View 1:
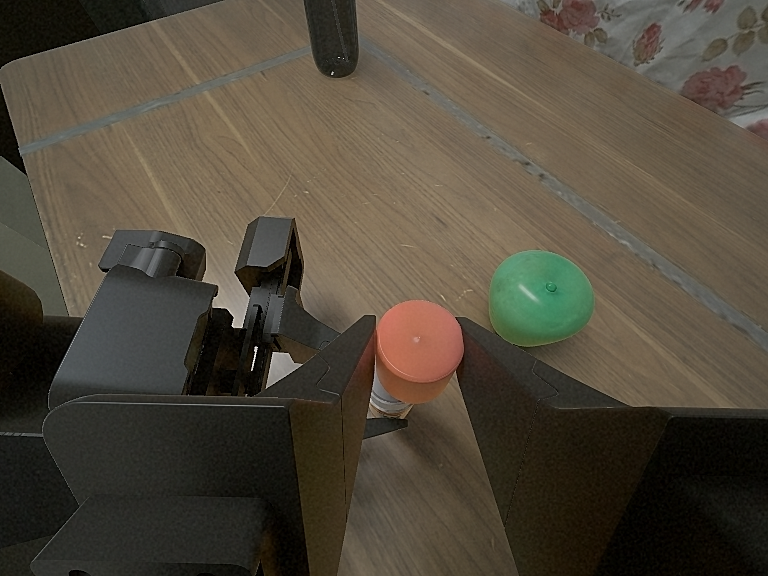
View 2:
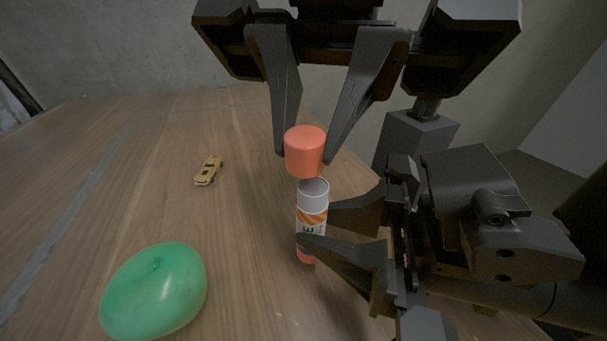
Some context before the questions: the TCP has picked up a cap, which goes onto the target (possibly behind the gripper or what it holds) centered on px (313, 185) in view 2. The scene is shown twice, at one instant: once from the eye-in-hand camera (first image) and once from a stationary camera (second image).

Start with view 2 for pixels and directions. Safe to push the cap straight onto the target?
Not yet. Tilt the cap's back end 6 deg away from the camera, pivoting on its leading end. Move the cap 6 mm right and 2 mm towards the camera. Then slide it straight on.
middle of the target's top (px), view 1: (393, 374)
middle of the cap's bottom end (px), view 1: (413, 364)
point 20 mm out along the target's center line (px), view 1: (395, 362)
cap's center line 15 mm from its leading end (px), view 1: (417, 349)
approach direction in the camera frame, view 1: [-0.01, 0.46, 0.89]
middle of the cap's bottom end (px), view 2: (305, 164)
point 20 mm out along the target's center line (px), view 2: (314, 164)
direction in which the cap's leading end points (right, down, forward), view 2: [0.02, 0.72, 0.69]
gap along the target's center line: 18 mm
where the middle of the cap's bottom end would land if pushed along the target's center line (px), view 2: (304, 183)
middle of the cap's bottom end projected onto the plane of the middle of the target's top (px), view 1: (409, 375)
